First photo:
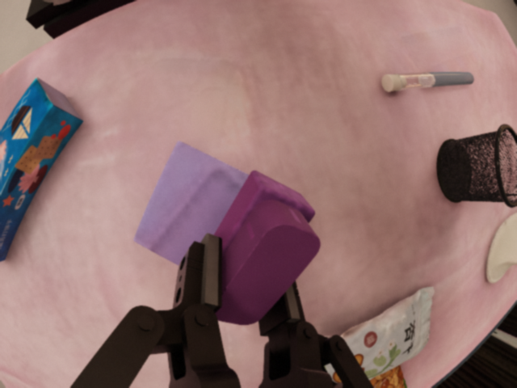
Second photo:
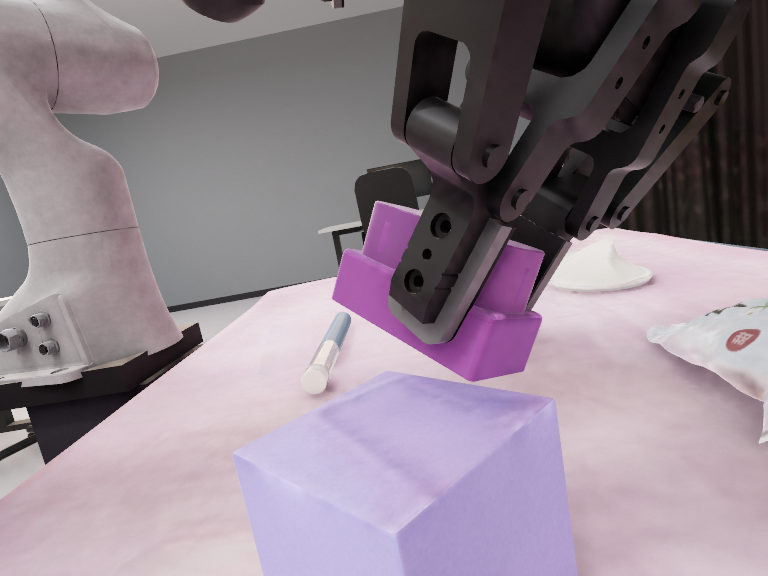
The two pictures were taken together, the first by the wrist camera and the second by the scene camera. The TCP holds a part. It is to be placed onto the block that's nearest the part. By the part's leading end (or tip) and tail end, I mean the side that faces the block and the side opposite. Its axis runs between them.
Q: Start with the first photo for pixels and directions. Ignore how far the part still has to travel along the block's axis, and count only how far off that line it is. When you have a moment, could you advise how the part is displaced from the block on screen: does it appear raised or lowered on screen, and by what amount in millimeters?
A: Lowered, 6.5 mm
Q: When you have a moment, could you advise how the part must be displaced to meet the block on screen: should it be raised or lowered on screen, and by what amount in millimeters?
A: Raised, 6.5 mm
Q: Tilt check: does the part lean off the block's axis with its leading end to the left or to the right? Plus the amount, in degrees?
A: 5° left
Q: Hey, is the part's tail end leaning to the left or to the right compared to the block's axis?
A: right
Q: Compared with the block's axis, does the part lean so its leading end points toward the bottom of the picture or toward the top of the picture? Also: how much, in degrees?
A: 25° up
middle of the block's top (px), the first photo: [202, 216]
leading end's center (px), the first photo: [246, 233]
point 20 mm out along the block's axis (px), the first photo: [198, 220]
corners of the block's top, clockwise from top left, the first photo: [177, 139], [278, 188], [229, 290], [131, 242]
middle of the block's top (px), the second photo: [390, 424]
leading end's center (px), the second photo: [421, 332]
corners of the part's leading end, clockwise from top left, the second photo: [329, 298], [388, 298], [526, 371], [471, 382]
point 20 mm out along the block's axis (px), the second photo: [378, 360]
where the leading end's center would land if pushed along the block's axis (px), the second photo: [431, 388]
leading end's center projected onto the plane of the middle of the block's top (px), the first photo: [243, 227]
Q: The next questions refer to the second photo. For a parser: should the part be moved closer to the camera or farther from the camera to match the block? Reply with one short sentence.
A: It should be moved closer to the camera.
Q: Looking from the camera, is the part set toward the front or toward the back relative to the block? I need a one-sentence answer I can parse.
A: It is set toward the back.
